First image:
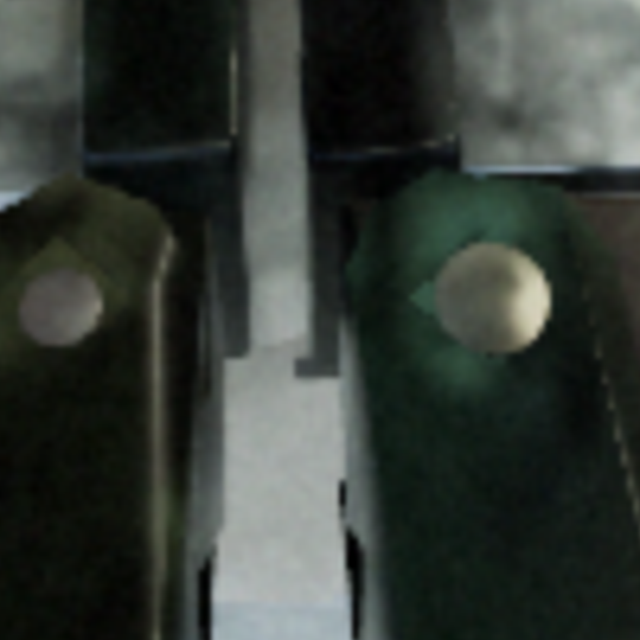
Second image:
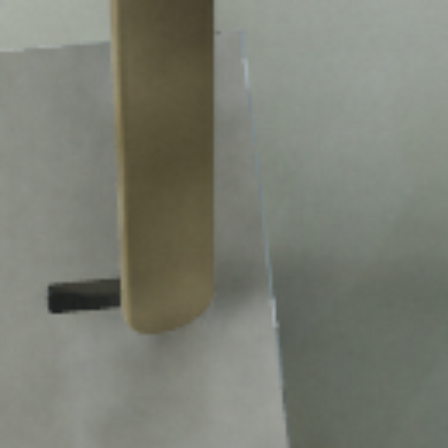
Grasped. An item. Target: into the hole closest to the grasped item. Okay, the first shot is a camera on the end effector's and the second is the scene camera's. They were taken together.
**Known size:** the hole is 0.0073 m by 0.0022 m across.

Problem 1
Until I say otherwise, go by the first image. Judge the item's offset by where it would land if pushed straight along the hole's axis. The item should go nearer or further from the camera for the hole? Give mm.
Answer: Nearer, 2.7 mm.

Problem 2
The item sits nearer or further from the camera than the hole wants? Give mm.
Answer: Further, 2.7 mm.

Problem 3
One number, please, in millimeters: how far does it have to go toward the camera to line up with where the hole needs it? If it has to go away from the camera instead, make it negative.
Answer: +2.7 mm

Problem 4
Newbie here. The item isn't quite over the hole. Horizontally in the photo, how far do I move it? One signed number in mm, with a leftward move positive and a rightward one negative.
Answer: -4.6 mm

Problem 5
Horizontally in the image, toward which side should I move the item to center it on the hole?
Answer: The right.

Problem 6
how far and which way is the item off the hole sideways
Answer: 4.6 mm left

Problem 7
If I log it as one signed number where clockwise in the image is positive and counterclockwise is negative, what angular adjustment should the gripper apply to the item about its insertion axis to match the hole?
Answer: 14.2°

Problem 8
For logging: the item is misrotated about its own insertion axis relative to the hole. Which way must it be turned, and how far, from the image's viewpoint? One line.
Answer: clockwise 14.2 degrees

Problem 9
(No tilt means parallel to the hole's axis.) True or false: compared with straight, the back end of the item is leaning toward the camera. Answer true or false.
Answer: true

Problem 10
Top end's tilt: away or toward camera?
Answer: toward

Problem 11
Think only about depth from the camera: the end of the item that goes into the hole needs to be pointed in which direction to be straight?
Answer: Toward the camera
